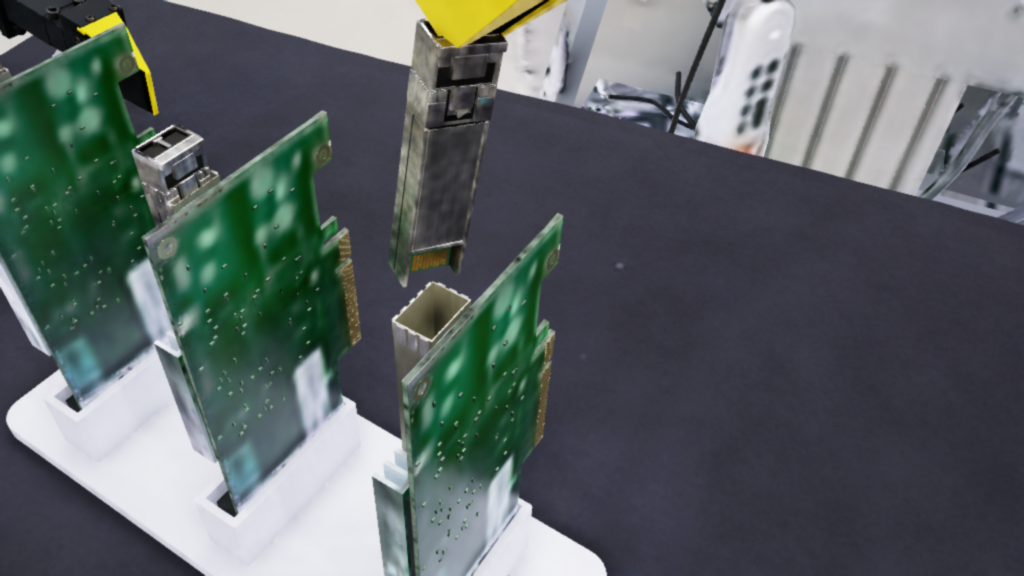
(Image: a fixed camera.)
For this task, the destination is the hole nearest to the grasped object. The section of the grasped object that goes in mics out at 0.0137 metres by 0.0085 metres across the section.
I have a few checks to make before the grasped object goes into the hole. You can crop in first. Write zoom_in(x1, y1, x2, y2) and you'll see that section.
zoom_in(260, 40, 630, 410)
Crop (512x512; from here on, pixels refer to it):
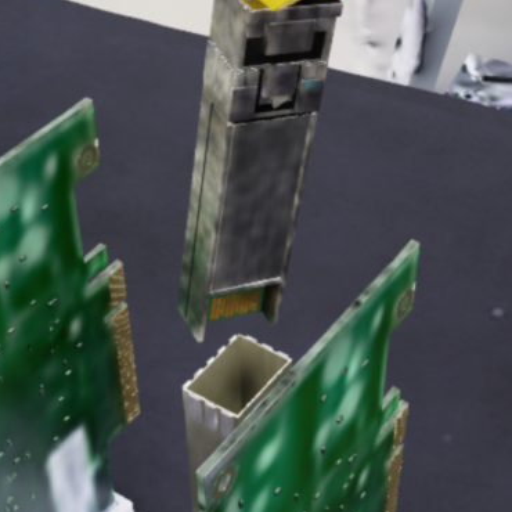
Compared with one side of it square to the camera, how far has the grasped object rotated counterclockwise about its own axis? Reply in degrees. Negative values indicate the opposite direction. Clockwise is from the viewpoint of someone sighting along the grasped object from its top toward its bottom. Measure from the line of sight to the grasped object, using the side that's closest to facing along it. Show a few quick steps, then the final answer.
Across its bottom, its midline runs from [186, 328] to [266, 312]
Square to the camera, that would run from [183, 313] to [270, 327]
So it's rolled about 30° counterclockwise
Answer: 30
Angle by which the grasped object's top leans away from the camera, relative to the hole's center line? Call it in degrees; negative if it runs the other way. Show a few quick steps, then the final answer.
If it were straight, the grasped object would be seen about 46° from end-on
It's seen about 49° from end-on
Its top leans 49 - 46 = 3° away from the camera, so its bottom points towards the camera
Answer: 3
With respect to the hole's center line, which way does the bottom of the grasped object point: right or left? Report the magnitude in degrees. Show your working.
Bottom at [226, 320]
50 mm back along its center line: [271, 32]
If it were straight, that would be at [215, 37]
The difference has a component of 56.1 px right
At about 7.86 px/mm, that's 56.1 / 7.86 = 7.1 mm
Its top leans asin(7.1 / 50) = 8° that way, so its bottom points left
Answer: left, 8 degrees
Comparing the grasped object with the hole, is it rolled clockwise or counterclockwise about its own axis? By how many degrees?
clockwise, 30 degrees
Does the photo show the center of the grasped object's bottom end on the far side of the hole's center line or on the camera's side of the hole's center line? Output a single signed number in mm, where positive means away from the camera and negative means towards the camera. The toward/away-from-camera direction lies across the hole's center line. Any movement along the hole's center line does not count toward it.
7.1
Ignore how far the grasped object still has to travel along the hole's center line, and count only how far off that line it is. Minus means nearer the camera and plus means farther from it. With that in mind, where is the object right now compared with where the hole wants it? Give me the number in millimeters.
+7.1 mm
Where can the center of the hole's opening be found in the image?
[238, 374]
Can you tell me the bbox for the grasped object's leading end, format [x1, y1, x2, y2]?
[175, 295, 277, 347]
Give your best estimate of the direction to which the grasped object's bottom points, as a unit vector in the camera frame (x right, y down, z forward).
[-0.18, 0.73, 0.66]
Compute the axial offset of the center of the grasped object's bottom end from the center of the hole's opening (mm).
4.8 mm
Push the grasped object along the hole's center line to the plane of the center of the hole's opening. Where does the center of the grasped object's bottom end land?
[227, 342]
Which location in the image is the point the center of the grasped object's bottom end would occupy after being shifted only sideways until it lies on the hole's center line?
[237, 353]
